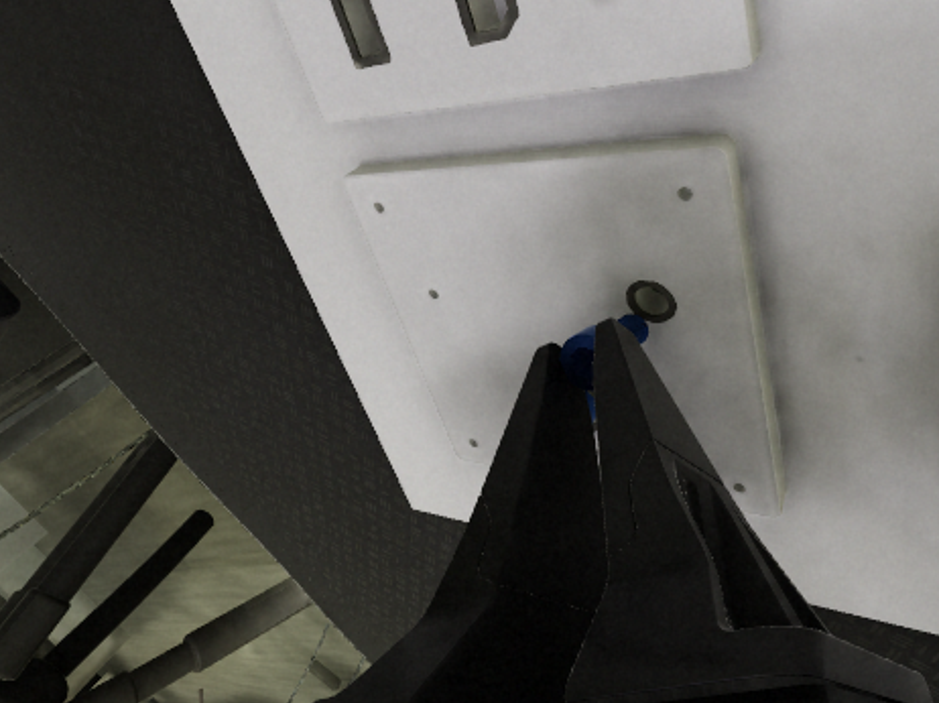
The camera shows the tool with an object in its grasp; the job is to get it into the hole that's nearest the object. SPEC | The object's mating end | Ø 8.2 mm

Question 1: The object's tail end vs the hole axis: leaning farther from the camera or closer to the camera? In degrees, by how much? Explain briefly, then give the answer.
Leading end at (633, 329)
20 mm back along its center line: (600, 352)
If it were straight, that would be at (604, 380)
The difference has a component of 18.3 px closer to the camera
At about 3.03 px/mm, that's 18.3 / 3.03 = 6.0 mm
Its tail end leans asin(6.0 / 20) = 17° that way, so its leading end points farther from the camera
Final answer: 17° closer
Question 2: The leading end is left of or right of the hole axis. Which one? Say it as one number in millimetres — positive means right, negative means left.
-0.5
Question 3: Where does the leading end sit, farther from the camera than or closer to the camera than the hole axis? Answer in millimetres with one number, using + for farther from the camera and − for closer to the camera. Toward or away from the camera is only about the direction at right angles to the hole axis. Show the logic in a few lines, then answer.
Leading end at (633, 329), hole at (650, 302)
Gap along the axis ≈ 2.0 mm
Pushed straight in, it lands at (636, 324)
Its miss has a component of 26.7 px farther from the camera
Scale that way ≈ 2.99 px/mm
Offset = 26.7 / 2.99 = 8.9 mm
Final answer: 8.9
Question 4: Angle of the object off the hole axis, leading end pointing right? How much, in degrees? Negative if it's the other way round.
11
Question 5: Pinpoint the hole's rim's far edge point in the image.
(644, 313)
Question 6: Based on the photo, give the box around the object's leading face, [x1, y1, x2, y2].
[618, 313, 648, 345]
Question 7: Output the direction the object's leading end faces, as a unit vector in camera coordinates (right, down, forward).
[0.46, -0.13, 0.88]
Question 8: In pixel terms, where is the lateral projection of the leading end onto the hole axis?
(648, 306)
